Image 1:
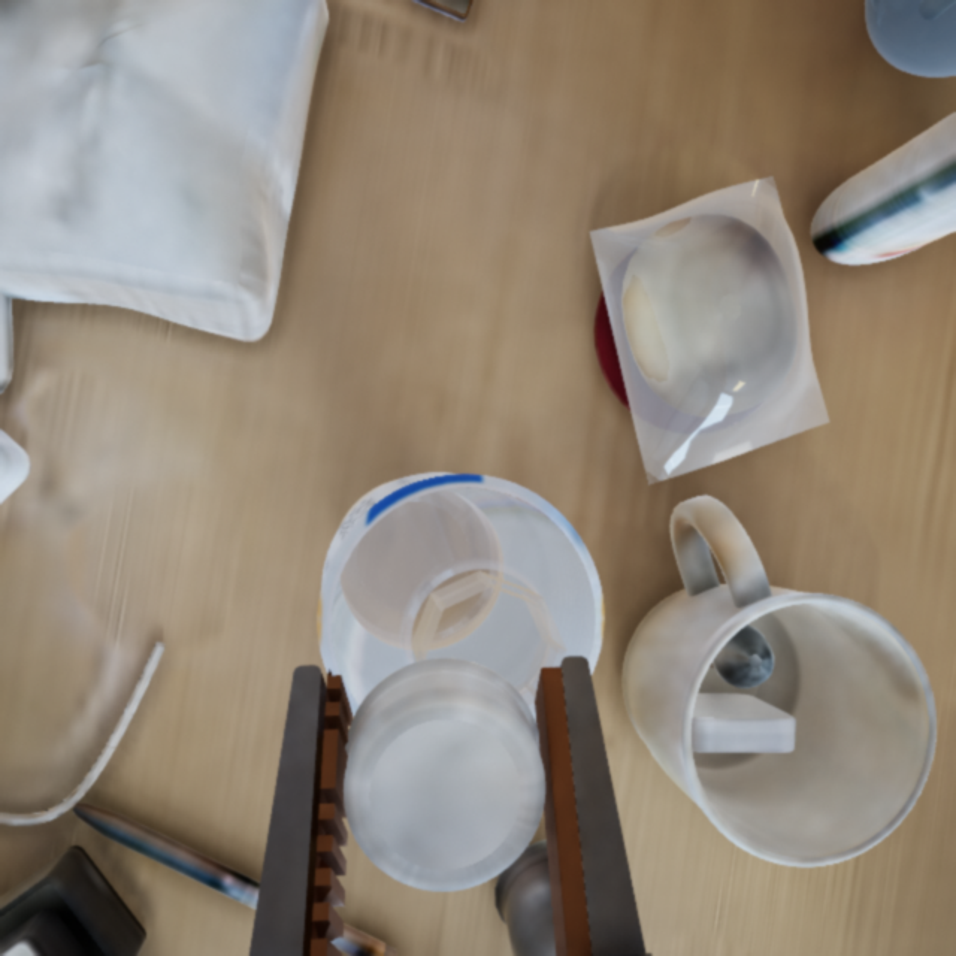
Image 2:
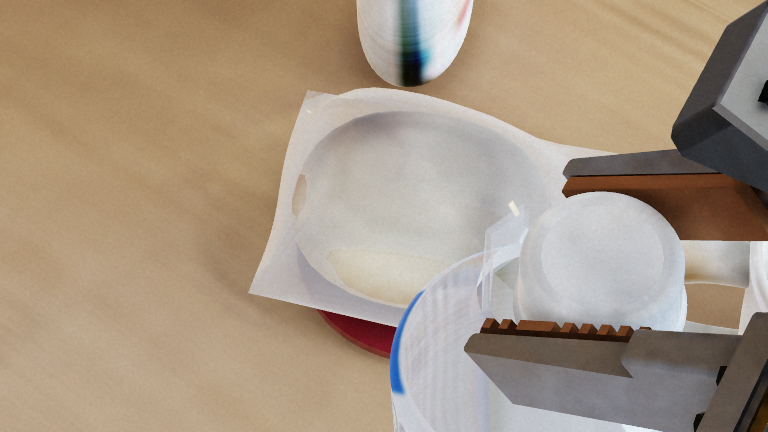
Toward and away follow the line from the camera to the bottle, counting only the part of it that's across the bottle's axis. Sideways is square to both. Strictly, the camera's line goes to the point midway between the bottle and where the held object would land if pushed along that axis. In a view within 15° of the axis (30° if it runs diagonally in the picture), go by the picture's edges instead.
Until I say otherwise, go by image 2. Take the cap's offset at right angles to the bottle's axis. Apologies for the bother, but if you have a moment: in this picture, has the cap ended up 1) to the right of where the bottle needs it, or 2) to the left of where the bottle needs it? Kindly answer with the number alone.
1
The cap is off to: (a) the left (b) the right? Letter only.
b
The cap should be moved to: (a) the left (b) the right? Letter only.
a
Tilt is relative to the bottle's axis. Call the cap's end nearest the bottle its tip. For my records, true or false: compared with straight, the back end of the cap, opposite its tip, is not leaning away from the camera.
True
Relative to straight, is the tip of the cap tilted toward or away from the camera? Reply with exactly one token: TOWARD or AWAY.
AWAY
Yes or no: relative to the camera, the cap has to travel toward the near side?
No
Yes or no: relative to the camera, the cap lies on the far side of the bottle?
No
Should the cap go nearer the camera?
No
